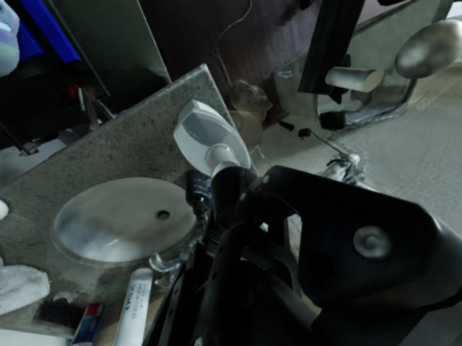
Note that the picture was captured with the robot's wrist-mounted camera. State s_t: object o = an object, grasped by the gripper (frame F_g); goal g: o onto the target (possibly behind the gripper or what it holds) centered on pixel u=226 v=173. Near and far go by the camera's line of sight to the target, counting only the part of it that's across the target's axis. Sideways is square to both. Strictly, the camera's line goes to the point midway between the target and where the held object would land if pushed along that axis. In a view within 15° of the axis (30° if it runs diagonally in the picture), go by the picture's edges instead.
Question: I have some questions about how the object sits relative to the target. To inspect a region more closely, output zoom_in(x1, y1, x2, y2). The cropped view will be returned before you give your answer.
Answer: zoom_in(180, 130, 280, 230)
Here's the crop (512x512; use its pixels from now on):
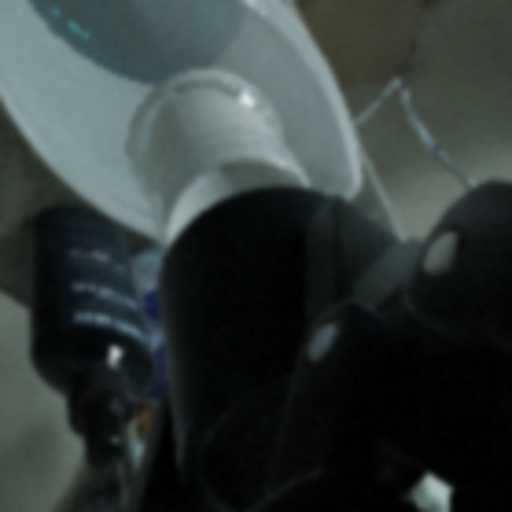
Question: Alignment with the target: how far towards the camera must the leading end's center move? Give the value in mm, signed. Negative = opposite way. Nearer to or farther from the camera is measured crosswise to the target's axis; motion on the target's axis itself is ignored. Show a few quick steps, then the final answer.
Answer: Leading end at [268, 278], target at [240, 225]
Gap along the axis ≈ 31.3 mm
Pushed straight on, it lands at [230, 199]
Its miss has a component of 27.8 px closer to the camera
Scale that way ≈ 3.84 px/mm
Offset = 27.8 / 3.84 = 7.2 mm
Answer: -7.2
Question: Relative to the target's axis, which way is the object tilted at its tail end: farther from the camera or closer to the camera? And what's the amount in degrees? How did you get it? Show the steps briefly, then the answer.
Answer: Leading end at [268, 278]
20 mm back along its center line: [290, 355]
If it were straight, that would be at [300, 345]
The difference has a component of 4.5 px farther from the camera
At about 4.5 px/mm, that's 4.5 / 4.5 = 1.0 mm
Its tail end leans asin(1.0 / 20) = 3° that way, so its leading end points closer to the camera
Answer: Farther, 3°
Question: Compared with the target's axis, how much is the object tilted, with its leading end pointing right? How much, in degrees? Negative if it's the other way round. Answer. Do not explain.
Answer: 6
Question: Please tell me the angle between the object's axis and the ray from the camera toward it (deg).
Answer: 41°
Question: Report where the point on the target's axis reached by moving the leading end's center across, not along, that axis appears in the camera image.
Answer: [279, 307]
